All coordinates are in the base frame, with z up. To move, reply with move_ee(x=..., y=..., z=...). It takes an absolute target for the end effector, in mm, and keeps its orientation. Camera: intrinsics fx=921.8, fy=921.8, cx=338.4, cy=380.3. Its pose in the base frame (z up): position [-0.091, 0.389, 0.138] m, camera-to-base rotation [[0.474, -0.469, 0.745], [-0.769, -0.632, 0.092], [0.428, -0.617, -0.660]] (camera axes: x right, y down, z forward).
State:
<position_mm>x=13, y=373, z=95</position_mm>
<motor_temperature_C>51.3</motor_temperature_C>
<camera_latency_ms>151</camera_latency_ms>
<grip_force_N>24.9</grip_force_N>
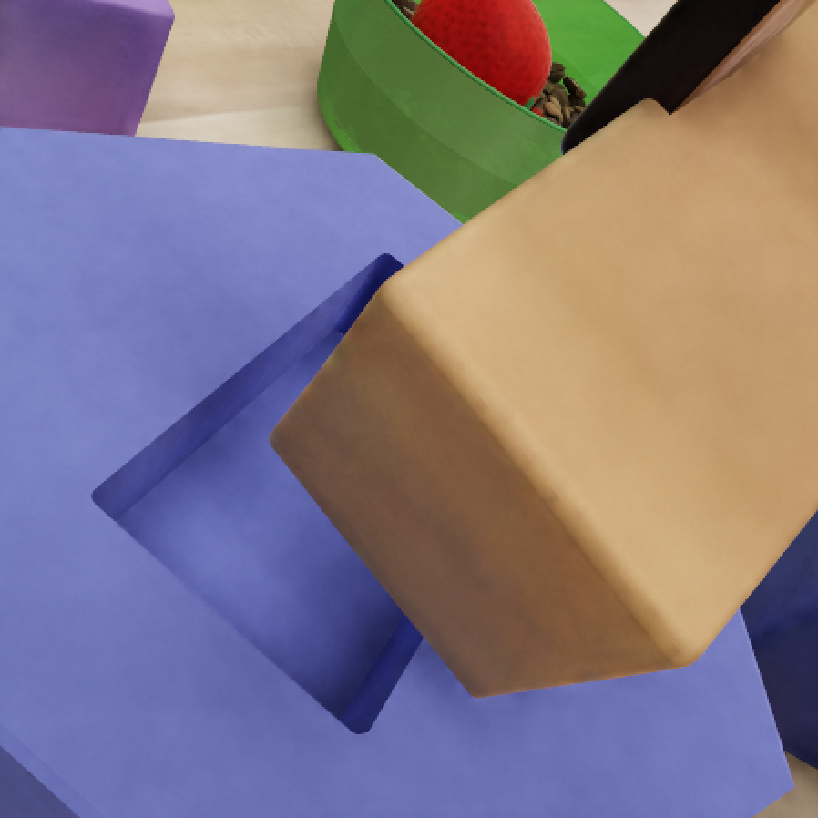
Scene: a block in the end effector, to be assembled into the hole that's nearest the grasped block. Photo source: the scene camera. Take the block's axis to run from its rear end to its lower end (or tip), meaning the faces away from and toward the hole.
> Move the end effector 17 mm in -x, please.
move_ee(x=-4, y=373, z=95)
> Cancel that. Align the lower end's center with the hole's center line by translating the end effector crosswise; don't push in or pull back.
move_ee(x=10, y=389, z=95)
